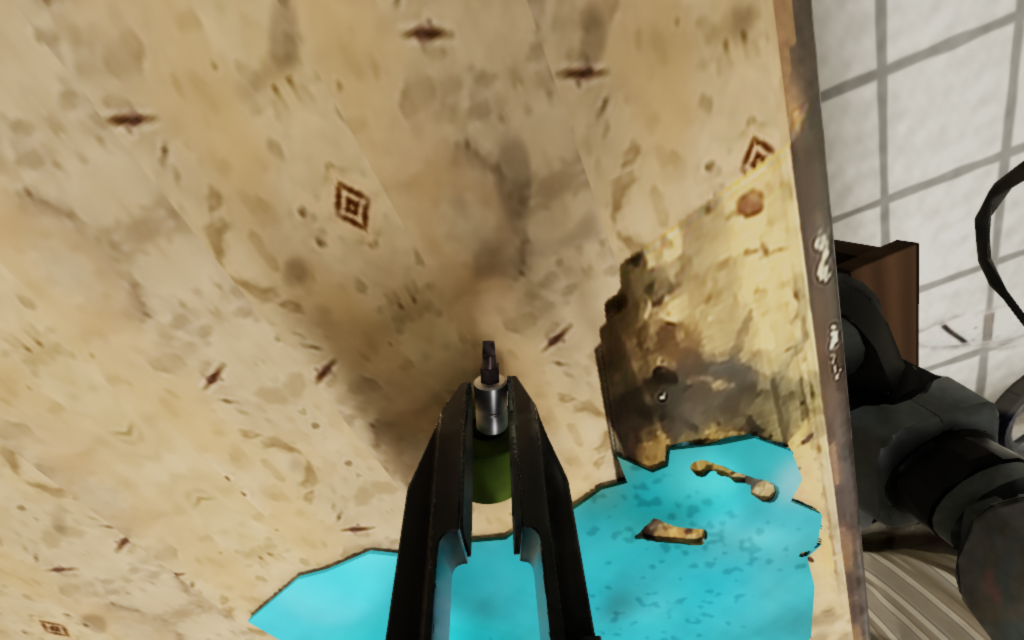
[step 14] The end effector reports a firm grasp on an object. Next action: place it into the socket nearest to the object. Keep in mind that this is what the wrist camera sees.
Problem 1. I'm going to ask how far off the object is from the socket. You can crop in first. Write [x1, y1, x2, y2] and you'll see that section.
[410, 350, 600, 540]
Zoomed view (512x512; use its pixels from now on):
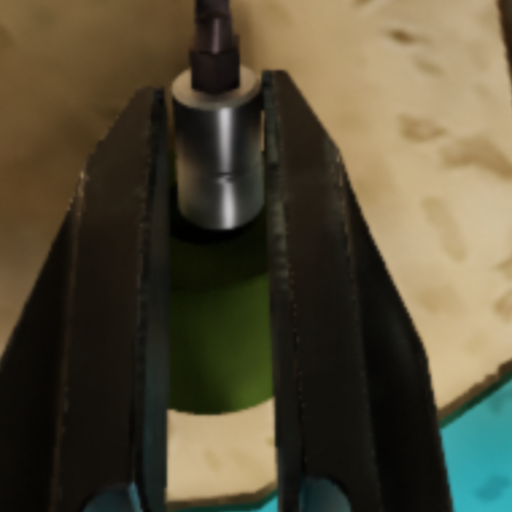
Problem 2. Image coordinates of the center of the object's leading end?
(221, 204)
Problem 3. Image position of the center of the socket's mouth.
(209, 207)
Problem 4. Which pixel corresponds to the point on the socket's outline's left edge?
(155, 211)
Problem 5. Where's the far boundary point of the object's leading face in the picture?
(219, 178)
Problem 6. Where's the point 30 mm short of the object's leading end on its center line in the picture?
(213, 11)
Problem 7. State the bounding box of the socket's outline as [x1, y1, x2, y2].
[155, 174, 262, 244]
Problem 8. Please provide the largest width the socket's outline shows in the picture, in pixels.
107 px
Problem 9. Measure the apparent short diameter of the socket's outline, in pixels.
69 px
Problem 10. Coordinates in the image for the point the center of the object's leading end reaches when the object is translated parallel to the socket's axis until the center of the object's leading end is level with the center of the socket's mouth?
(222, 221)
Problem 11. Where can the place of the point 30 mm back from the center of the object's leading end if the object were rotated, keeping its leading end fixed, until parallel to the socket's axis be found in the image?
(211, 12)
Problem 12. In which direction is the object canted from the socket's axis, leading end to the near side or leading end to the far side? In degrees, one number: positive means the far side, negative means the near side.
-0.9
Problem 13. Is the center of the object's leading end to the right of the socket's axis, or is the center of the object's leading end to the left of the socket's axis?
Right
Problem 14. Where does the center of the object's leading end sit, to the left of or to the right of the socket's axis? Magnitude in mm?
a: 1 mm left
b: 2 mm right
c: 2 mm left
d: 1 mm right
b
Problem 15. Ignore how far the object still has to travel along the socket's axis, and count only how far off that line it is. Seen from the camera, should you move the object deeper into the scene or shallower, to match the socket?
Deeper
